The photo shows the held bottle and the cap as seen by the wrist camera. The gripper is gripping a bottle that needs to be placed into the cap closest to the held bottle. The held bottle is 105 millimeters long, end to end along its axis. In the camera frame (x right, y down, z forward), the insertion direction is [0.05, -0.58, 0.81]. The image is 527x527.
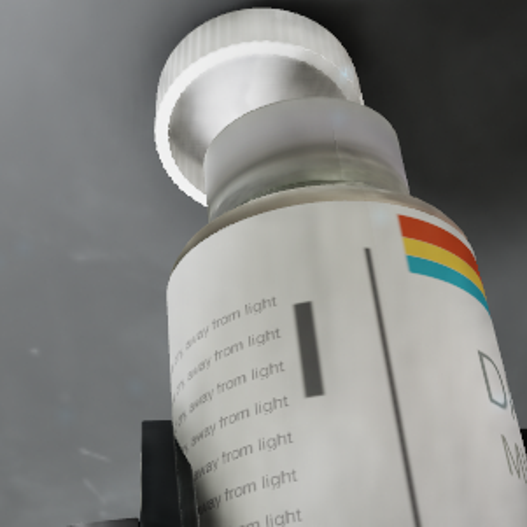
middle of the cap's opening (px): (259, 135)
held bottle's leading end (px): (300, 160)
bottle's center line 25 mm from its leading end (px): (318, 279)
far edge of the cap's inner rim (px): (268, 208)
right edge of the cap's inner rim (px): (354, 125)
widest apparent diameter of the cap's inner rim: 187 px
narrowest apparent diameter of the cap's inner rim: 154 px
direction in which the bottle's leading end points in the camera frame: [-0.02, -0.80, 0.60]
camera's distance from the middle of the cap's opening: 20.1 cm
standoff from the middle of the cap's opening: 10 mm
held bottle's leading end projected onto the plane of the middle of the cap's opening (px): (296, 129)
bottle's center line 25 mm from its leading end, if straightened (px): (311, 249)

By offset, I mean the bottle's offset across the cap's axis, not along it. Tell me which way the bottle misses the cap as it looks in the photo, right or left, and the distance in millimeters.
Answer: Right, 7 millimeters

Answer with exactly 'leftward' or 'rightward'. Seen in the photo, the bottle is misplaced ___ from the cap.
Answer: rightward

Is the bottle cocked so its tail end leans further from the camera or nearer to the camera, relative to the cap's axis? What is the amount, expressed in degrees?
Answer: 18° further

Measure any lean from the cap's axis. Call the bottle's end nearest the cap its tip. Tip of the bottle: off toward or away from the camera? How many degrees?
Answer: Toward, 18°

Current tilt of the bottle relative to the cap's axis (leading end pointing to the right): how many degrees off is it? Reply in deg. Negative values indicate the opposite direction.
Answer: -1
